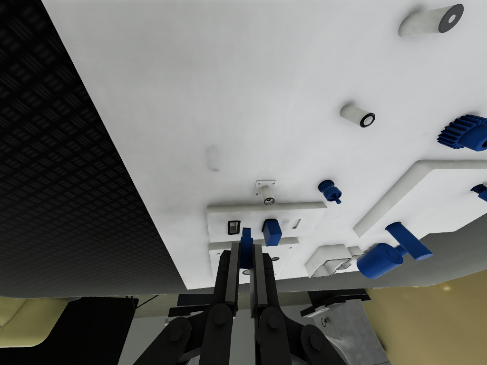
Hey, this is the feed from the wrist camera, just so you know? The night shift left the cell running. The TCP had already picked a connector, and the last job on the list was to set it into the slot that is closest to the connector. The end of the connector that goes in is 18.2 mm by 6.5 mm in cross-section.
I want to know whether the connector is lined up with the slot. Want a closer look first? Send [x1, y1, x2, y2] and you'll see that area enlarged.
[190, 190, 300, 300]
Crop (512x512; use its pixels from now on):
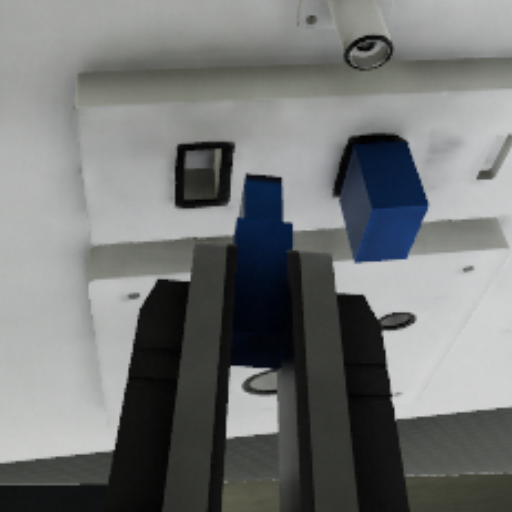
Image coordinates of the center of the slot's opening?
(202, 177)
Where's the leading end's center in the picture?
(257, 208)
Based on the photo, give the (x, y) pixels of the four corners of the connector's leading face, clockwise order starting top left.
(245, 173), (282, 176), (269, 240), (234, 237)
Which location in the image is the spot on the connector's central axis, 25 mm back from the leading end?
(256, 346)
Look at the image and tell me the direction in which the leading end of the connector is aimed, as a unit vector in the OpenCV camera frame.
[0.02, -0.55, 0.84]
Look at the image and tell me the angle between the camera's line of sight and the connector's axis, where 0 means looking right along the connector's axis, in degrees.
52°
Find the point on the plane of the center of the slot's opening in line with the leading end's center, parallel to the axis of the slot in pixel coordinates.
(247, 132)
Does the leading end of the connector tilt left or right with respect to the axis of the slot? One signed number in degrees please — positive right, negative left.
8
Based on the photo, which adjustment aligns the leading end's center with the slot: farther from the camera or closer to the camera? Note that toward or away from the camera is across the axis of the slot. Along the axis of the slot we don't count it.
farther
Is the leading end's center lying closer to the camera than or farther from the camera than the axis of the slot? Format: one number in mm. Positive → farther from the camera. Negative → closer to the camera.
-13.5
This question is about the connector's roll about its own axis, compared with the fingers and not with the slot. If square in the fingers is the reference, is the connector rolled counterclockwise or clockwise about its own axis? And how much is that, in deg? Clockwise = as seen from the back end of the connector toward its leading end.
clockwise, 2°
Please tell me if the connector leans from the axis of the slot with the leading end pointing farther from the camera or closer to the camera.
farther
